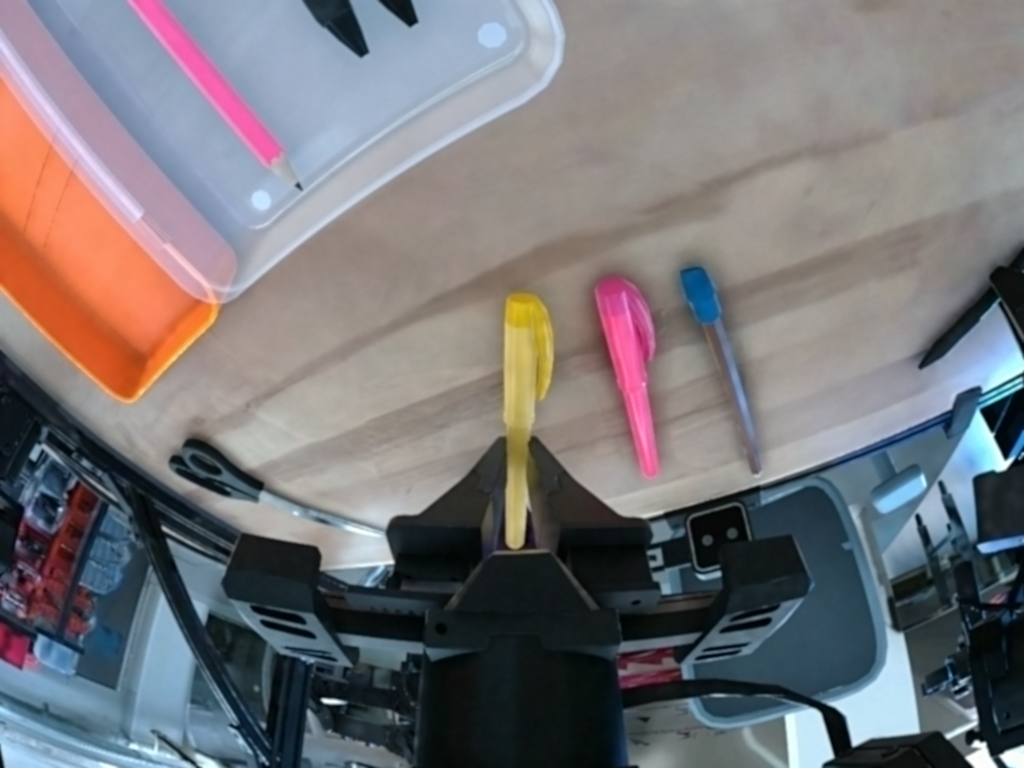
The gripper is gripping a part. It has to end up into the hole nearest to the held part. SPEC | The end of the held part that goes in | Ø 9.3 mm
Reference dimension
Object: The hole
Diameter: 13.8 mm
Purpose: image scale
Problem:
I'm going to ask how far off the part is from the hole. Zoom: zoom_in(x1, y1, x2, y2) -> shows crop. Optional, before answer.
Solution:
zoom_in(450, 500, 550, 600)
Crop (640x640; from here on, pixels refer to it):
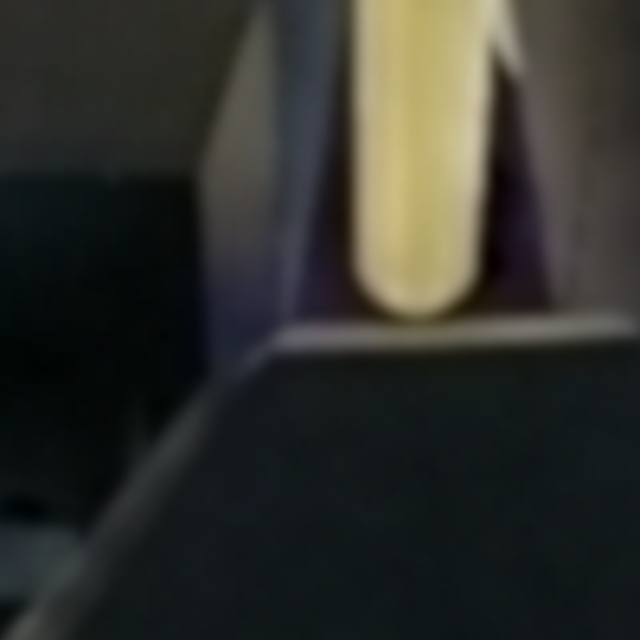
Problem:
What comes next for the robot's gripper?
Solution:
Swing the part's back end 3° right and 15° to the near side, pivoting on its leading end. Shift the part 2 mm right and 6 mm to the far side. Then slide it straight in.
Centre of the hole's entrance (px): (449, 217)
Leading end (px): (416, 275)
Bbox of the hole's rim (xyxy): [366, 143, 531, 292]
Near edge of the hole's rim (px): (440, 292)
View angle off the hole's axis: 23°
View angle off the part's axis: 37°
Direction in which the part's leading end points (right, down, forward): [-0.02, 0.84, 0.54]
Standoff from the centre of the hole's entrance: 1 mm
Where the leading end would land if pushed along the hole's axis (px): (415, 281)
